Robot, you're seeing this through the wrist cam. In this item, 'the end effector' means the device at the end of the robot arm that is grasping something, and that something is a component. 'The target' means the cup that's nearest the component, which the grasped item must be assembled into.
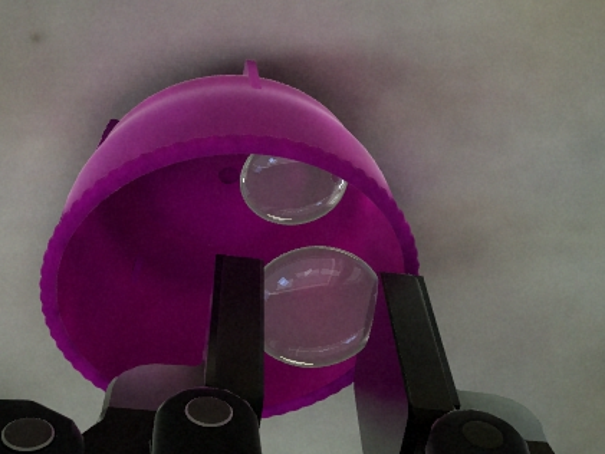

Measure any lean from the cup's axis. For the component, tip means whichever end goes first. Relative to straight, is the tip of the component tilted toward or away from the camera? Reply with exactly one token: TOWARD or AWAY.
AWAY
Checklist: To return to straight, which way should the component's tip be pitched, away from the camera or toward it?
The tip should be pitched 11° toward the camera.
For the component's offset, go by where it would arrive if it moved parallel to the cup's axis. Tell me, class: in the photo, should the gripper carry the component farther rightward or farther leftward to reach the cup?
It should carry it farther leftward.
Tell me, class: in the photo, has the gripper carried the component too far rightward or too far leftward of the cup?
It has carried it too far rightward.
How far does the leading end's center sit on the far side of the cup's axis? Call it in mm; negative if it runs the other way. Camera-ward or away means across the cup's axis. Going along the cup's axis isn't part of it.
1
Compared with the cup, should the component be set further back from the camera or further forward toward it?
Further forward
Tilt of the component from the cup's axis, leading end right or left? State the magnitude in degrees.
right, 2 degrees
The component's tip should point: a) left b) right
a
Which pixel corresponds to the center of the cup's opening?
x=234, y=296
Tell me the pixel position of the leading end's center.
x=314, y=299
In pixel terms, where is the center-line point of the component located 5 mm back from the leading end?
x=316, y=316
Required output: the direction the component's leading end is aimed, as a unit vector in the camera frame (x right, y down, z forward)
[-0.09, -0.38, 0.92]
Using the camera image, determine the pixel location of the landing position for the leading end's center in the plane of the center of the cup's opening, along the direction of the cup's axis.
x=313, y=291
